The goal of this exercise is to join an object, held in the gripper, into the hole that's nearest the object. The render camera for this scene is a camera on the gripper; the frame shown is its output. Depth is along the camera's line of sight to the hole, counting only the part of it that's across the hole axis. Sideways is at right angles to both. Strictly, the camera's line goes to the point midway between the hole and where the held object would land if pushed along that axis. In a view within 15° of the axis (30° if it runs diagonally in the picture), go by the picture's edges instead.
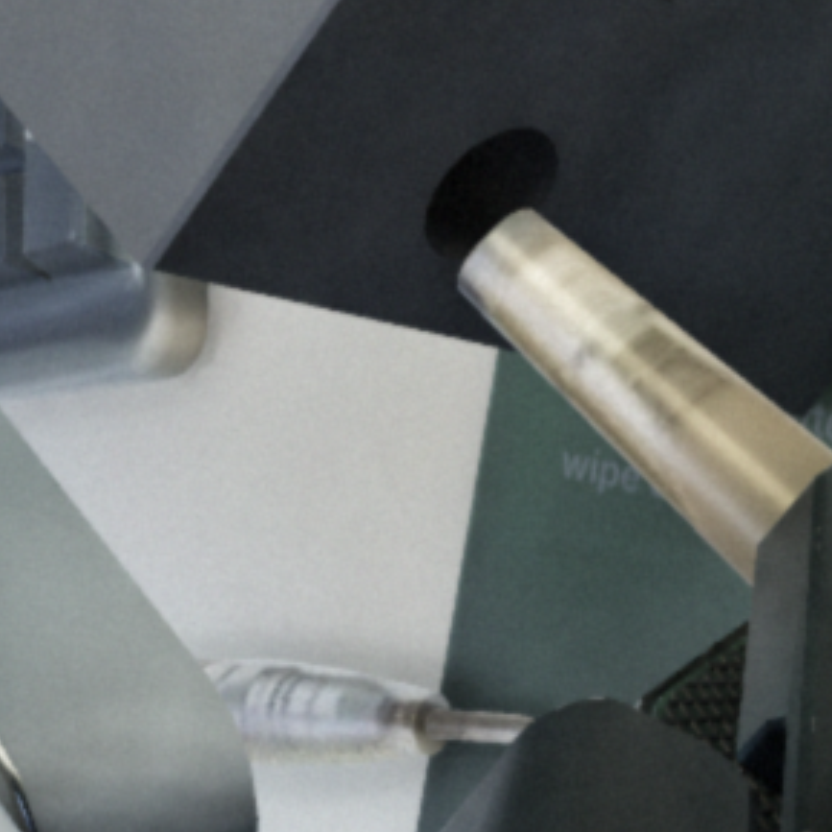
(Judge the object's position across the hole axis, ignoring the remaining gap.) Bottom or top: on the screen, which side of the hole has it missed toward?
bottom
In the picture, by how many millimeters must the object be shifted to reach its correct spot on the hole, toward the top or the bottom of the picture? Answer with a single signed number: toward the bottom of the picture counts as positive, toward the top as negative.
-3.2 mm
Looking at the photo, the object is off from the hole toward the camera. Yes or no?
Yes
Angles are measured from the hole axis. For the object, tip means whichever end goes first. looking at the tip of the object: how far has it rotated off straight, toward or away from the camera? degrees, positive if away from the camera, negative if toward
-18°
